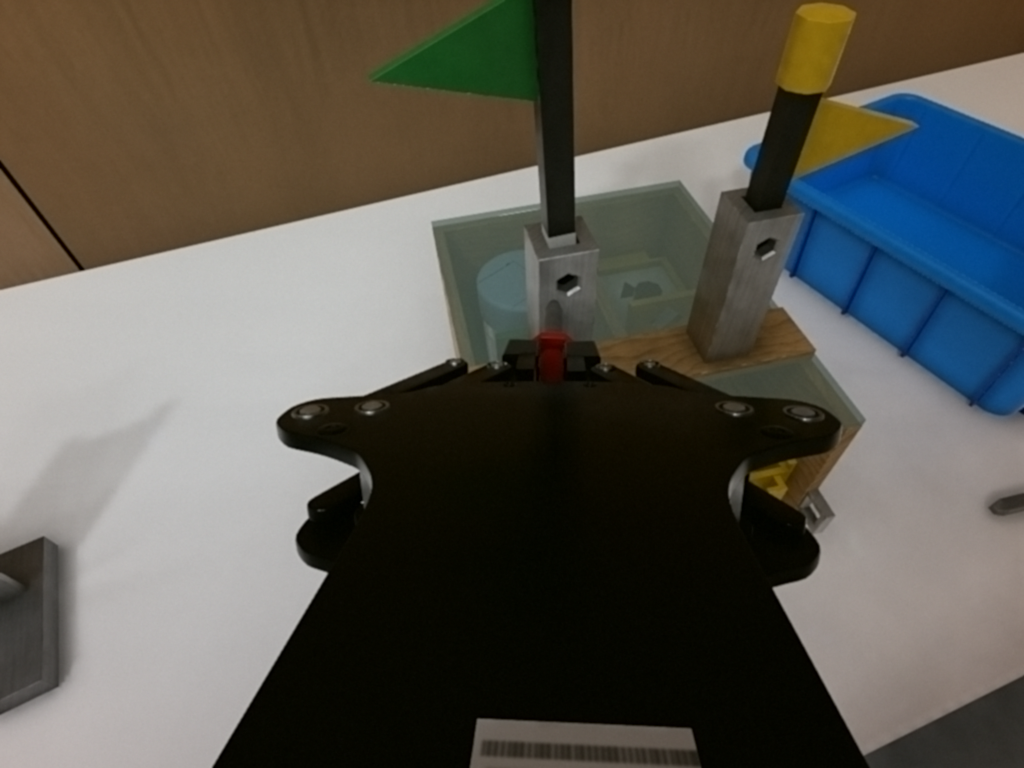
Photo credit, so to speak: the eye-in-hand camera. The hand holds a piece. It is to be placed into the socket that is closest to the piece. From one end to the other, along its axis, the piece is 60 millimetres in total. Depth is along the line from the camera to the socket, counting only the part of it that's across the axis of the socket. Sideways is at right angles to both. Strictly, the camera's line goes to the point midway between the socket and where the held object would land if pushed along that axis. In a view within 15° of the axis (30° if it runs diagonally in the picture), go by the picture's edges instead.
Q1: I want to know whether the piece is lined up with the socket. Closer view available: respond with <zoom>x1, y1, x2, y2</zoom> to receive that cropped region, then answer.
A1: <zoom>510, 260, 620, 370</zoom>
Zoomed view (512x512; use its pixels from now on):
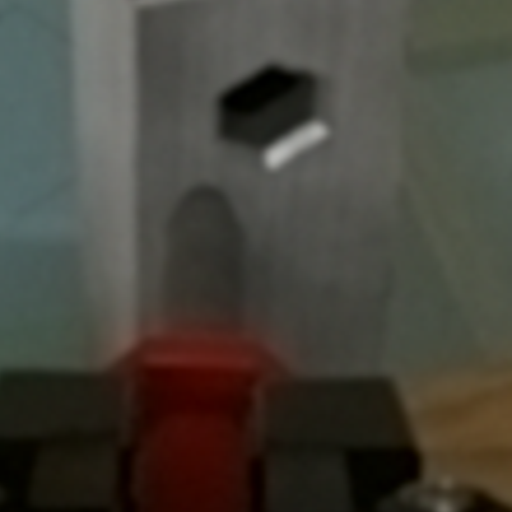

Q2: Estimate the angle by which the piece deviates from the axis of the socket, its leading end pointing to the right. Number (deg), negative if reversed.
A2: 12

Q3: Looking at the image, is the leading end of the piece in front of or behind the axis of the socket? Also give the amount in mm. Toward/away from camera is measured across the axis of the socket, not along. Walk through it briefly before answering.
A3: Leading end at [204, 201], socket at [270, 114]
Gap along the axis ≈ 3.8 mm
Pushed straight in, it lands at [190, 167]
Its miss has a component of 16.3 px away from the viewer
Scale that way ≈ 10.35 px/mm
Offset = 16.3 / 10.35 = 1.6 mm
Final answer: 1.6 mm behind

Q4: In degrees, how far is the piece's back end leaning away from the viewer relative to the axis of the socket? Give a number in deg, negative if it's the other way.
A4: -14

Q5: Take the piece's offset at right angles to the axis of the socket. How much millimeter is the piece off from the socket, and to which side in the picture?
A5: 6.6 mm to the left

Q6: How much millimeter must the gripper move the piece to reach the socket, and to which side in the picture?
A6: 6.6 mm to the right
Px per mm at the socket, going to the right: 14.3
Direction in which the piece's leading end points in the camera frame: [0.07, -0.65, 0.75]
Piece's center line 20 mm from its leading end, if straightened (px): [282, 398]
